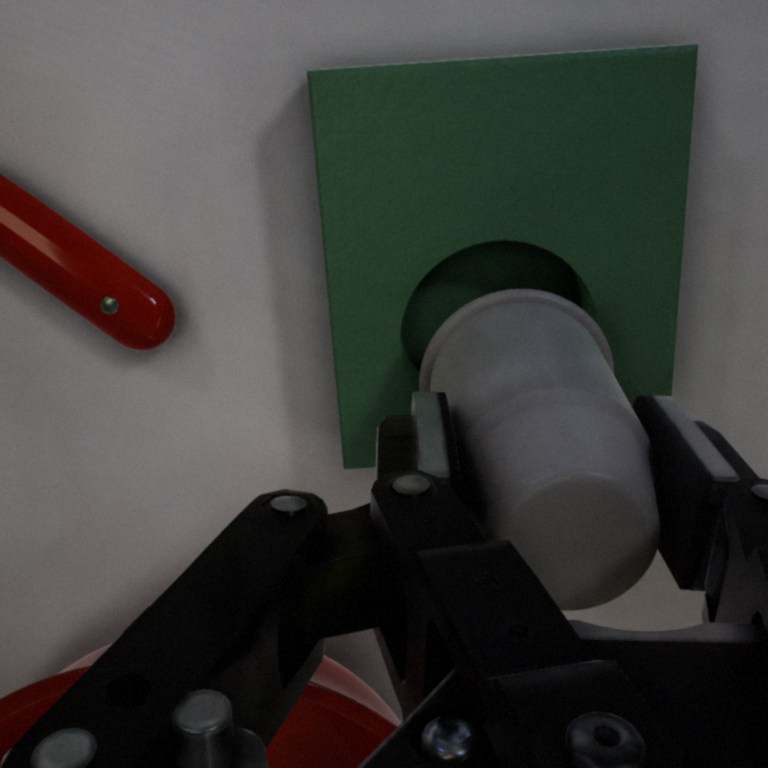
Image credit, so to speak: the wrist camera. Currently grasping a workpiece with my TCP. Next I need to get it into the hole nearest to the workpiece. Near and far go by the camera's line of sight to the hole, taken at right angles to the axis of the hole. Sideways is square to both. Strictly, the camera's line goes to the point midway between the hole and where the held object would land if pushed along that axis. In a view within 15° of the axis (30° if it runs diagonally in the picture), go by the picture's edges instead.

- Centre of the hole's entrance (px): (498, 338)
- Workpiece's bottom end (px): (514, 378)
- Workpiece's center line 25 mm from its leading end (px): (530, 423)
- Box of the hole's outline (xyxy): [400, 240, 597, 426]
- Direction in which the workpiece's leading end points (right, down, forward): [0.01, -0.39, 0.92]
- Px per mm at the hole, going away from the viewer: 3.7
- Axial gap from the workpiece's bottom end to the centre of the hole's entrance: 10.6 mm
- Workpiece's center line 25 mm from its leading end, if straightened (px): (532, 422)
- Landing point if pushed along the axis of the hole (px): (508, 363)
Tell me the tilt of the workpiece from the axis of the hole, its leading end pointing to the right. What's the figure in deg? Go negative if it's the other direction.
1
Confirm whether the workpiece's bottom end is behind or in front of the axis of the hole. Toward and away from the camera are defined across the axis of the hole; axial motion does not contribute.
Behind
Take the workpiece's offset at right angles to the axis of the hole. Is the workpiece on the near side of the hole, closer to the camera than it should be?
No
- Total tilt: 1°
